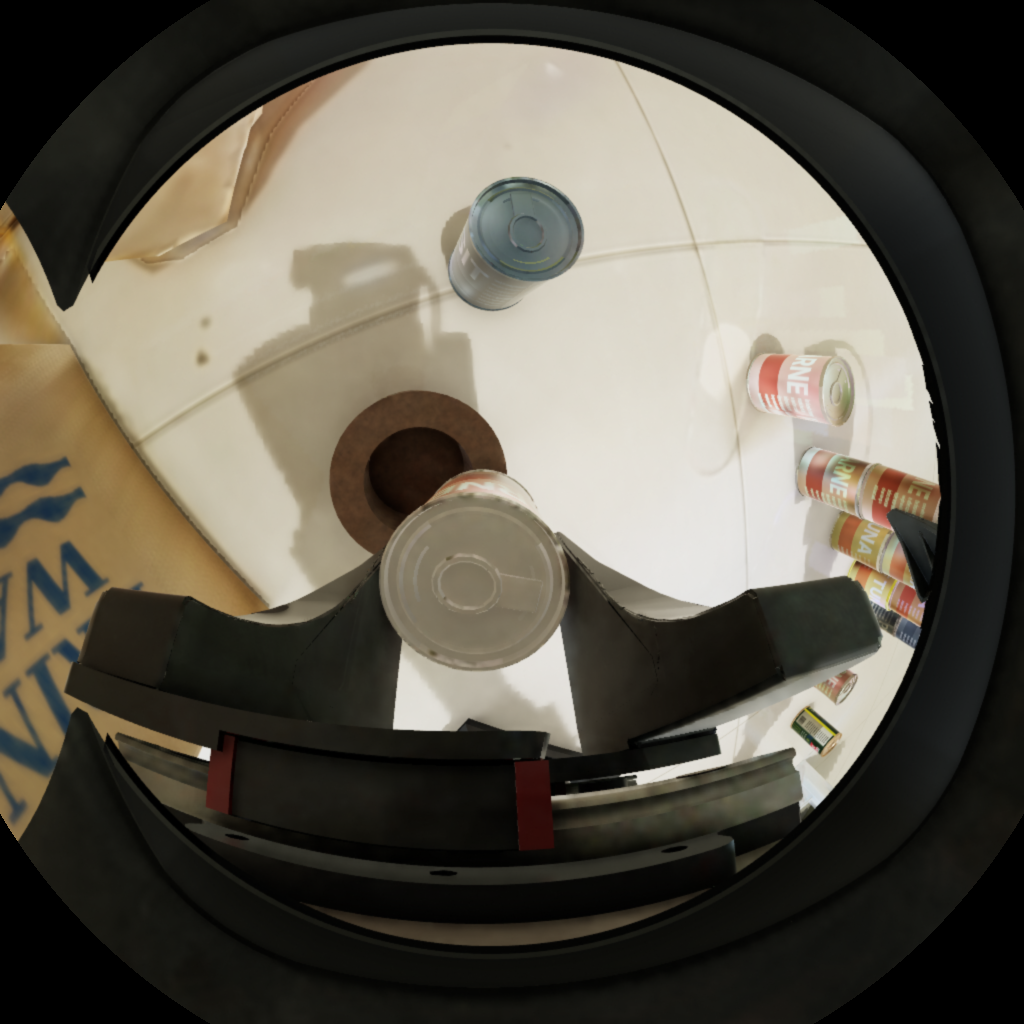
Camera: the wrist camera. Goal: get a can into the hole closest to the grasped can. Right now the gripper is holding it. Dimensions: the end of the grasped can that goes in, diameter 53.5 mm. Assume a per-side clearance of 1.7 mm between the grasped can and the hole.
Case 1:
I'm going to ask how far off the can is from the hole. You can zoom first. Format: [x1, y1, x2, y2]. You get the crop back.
[310, 340, 660, 690]
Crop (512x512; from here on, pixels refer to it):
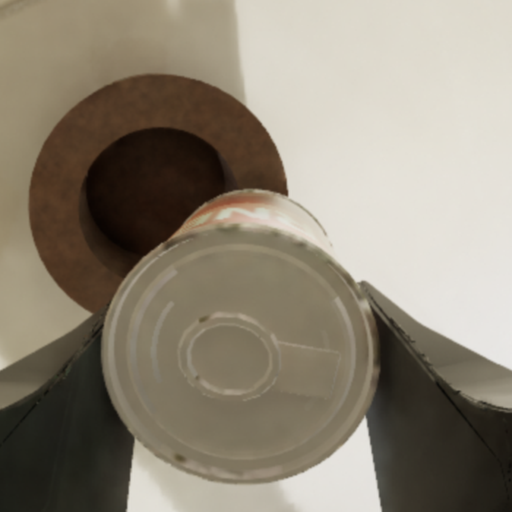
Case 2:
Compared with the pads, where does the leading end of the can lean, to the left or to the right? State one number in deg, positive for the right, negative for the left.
0
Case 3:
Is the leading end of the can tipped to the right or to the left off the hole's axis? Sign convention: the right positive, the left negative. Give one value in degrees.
9
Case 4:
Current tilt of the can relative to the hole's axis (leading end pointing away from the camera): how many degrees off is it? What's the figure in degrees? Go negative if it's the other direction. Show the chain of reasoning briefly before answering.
Leading end at (252, 273)
50 mm back along its center line: (246, 318)
If it were straight, that would be at (292, 342)
The difference has a component of 37.4 px nearer to the camera
At about 3.69 px/mm, that's 37.4 / 3.69 = 10.1 mm
Its tail end leans asin(10.1 / 50) = 12° that way, so its leading end points further from the camera
Final answer: 12
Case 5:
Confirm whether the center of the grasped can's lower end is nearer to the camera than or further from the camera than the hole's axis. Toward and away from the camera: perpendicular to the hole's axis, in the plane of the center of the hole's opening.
Further
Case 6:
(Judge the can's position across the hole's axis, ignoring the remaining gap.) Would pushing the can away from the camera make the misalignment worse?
Yes
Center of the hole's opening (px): (159, 209)
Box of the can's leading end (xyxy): [168, 189, 336, 353]
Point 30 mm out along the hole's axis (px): (164, 232)
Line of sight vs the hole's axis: 14°
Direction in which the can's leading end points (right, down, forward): [-0.04, -0.17, 0.98]
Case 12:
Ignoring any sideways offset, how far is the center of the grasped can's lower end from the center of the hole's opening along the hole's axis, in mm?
Unclear from nearly end-on: about 10 to 32 mm. A side view would settle it.
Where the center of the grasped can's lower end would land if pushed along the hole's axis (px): (236, 247)
